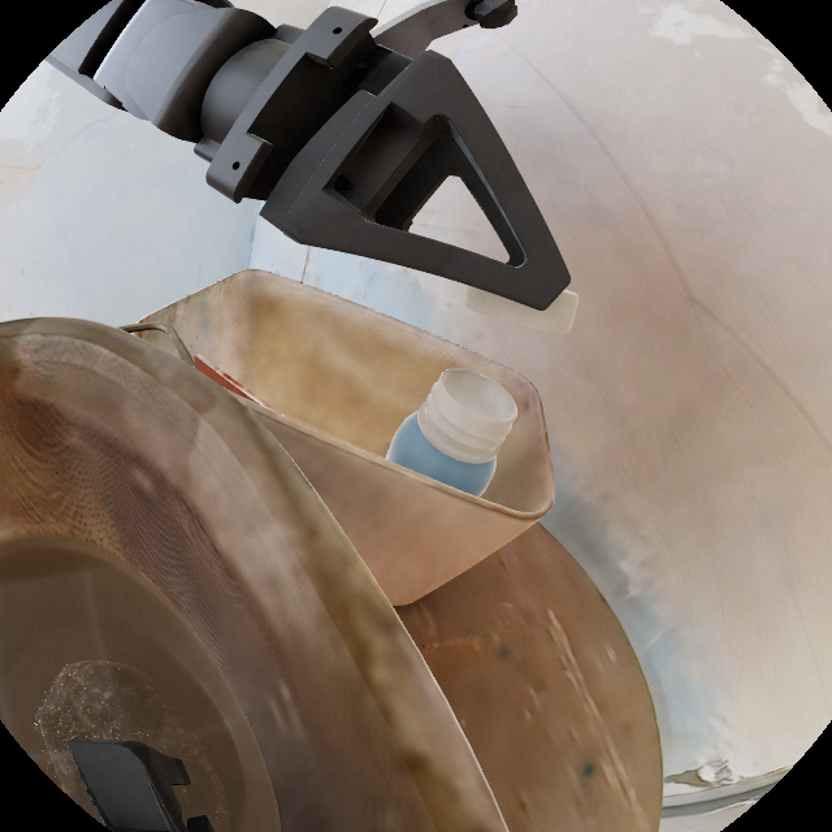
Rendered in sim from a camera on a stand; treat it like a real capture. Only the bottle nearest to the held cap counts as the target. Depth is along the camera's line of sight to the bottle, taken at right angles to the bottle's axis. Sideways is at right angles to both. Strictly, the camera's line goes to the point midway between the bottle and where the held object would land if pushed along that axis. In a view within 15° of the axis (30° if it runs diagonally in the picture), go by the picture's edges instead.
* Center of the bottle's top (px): [480, 392]
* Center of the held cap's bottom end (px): [517, 315]
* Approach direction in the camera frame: [-0.34, 0.73, 0.59]
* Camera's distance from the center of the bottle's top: 14.2 cm
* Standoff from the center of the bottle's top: 33.3 mm
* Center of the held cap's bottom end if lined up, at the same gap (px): [520, 321]
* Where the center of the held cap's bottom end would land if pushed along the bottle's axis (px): [479, 385]
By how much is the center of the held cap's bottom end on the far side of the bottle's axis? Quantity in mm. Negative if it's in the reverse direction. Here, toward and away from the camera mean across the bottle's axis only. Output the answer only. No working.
5.5
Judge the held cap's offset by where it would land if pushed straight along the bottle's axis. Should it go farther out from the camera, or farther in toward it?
Farther in toward the camera, 5.5 mm.
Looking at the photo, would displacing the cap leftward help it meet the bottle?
No
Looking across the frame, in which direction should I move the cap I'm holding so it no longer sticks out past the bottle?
To the right.
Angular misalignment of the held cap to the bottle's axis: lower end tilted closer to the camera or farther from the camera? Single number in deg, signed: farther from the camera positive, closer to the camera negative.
-6.3
